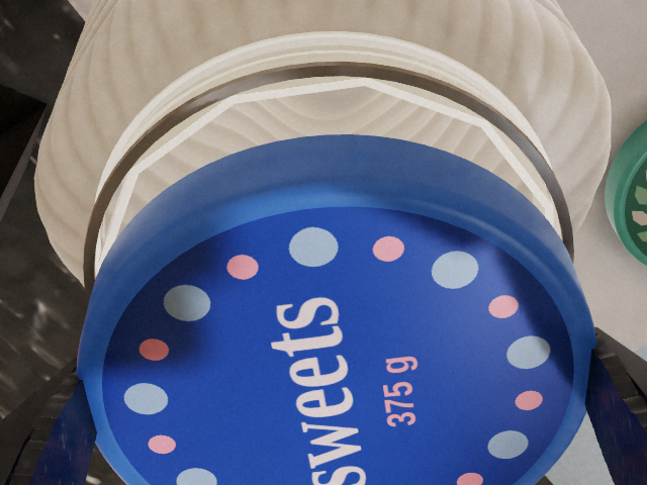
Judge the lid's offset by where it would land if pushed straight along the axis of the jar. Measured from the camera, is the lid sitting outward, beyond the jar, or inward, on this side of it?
Outward

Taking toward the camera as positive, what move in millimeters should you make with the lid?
11.6 mm

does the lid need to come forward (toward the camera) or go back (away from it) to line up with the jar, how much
forward, 11.6 mm
